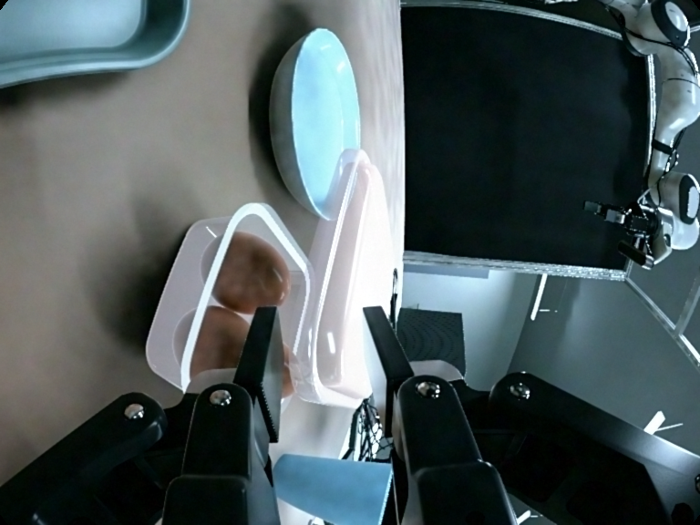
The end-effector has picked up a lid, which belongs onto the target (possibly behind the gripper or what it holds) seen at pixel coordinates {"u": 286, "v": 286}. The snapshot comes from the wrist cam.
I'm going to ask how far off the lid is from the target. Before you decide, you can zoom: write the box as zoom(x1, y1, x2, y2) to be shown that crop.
zoom(170, 50, 550, 430)
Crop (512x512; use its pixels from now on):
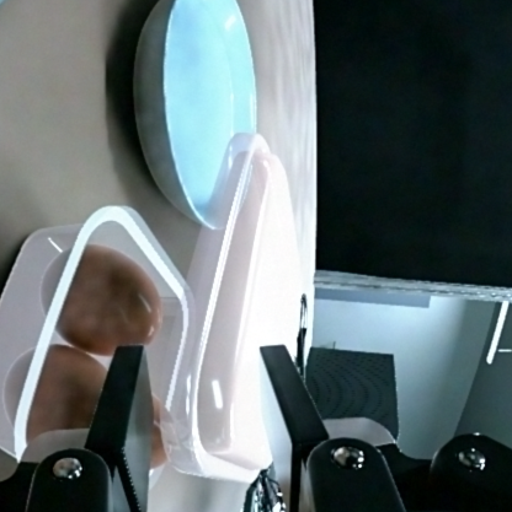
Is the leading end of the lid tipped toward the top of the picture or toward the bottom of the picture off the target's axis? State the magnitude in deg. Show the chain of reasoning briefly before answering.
Leading end at (243, 327)
10 mm back along its center line: (273, 329)
If it were straight, that would be at (273, 330)
The difference has a component of 0.5 px toward the top of the picture
At about 3.05 px/mm, that's 0.5 / 3.05 = 0.2 mm
Its tail end leans asin(0.2 / 10) = 1° that way, so its leading end points toward the bottom of the picture
Answer: 1 degree down
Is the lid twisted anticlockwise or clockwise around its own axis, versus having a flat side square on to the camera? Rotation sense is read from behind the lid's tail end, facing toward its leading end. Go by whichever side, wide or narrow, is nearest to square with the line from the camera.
Clockwise
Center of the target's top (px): (157, 318)
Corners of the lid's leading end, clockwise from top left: (240, 102), (281, 277), (245, 484), (138, 461)
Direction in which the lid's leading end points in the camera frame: [-0.96, -0.06, 0.26]
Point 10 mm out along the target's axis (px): (183, 322)
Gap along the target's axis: 30.7 mm
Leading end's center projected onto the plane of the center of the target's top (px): (160, 317)
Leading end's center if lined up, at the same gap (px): (241, 328)
